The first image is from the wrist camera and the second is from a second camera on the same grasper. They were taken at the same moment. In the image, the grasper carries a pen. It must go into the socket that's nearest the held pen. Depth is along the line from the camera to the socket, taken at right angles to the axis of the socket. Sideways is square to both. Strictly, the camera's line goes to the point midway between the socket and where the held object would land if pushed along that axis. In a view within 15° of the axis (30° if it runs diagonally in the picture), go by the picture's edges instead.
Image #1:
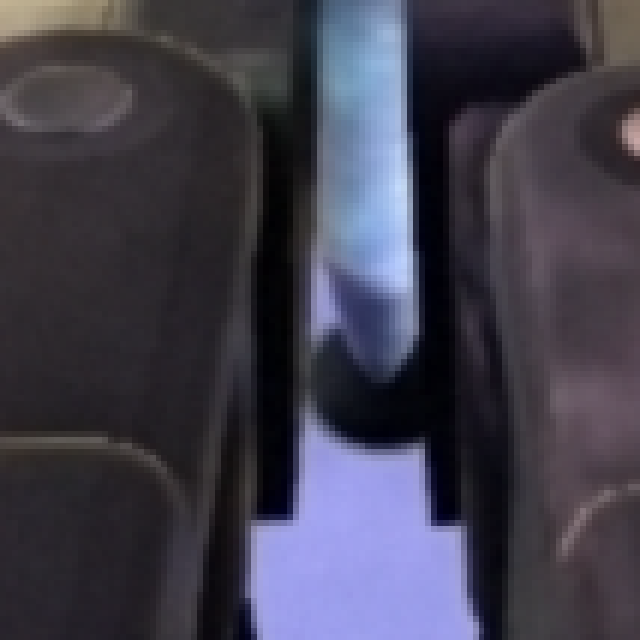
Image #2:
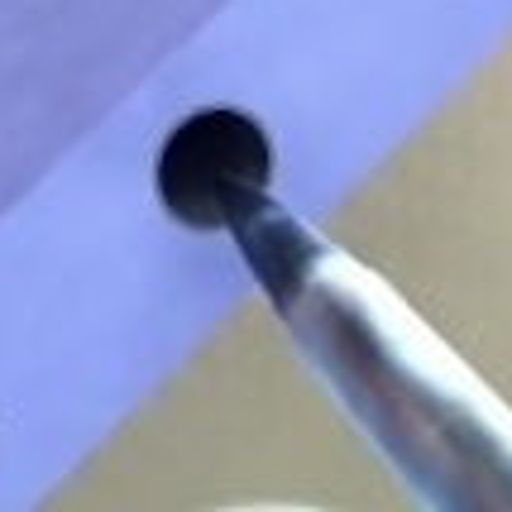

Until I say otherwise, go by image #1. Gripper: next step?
Tilt the pen's rear end 8° further from the camera, pivoting on its leading end. Then guide it straight in.
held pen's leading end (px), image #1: [381, 379]
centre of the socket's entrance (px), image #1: [384, 380]
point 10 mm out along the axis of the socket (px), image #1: [386, 314]
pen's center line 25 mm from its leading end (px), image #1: [380, 248]
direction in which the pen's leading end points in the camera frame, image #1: [-0.02, 0.42, 0.91]
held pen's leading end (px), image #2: [214, 173]
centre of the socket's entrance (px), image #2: [215, 168]
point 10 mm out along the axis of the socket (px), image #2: [264, 200]
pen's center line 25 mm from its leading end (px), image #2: [314, 288]
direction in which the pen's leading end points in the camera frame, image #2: [-0.39, -0.32, 0.86]
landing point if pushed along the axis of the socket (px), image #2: [209, 170]
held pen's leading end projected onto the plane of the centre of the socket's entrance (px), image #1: [380, 386]
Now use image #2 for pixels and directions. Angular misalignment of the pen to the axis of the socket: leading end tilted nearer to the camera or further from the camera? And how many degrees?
further, 3°
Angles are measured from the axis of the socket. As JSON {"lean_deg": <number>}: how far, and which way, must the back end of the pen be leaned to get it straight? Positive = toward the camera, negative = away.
{"lean_deg": -3}
